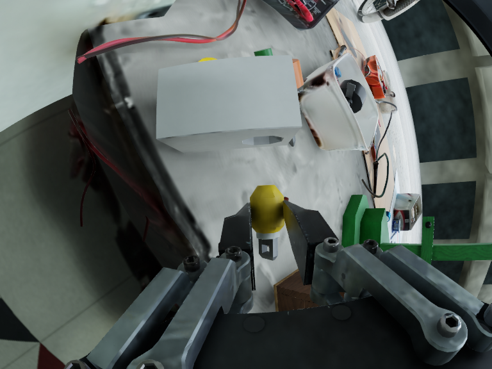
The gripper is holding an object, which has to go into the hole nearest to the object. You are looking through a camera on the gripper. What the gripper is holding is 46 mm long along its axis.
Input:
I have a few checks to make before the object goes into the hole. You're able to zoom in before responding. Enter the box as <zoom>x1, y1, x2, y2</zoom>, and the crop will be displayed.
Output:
<zoom>150, 100, 340, 290</zoom>
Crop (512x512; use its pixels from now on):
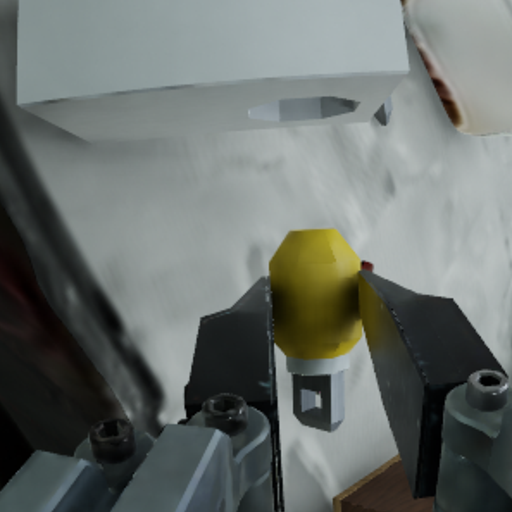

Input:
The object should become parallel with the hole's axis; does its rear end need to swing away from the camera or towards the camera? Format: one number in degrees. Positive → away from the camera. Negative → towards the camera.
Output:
-1

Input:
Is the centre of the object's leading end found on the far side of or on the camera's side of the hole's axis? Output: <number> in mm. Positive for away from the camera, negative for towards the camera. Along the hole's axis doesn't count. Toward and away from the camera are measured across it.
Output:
-2

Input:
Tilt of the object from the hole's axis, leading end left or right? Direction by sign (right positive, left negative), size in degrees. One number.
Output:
+2

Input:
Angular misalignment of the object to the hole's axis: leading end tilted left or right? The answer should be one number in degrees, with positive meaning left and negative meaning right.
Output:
-2

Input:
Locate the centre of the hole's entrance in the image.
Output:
[303, 110]

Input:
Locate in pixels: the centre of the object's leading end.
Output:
[312, 228]

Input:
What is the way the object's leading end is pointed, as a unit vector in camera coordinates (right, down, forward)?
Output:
[-0.04, -1.00, -0.01]

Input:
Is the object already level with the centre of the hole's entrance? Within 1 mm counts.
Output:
No

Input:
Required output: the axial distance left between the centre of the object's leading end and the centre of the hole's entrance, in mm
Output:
27

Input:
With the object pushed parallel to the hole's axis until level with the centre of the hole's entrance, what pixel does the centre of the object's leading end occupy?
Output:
[302, 108]

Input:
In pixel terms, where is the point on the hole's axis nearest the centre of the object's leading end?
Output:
[312, 228]
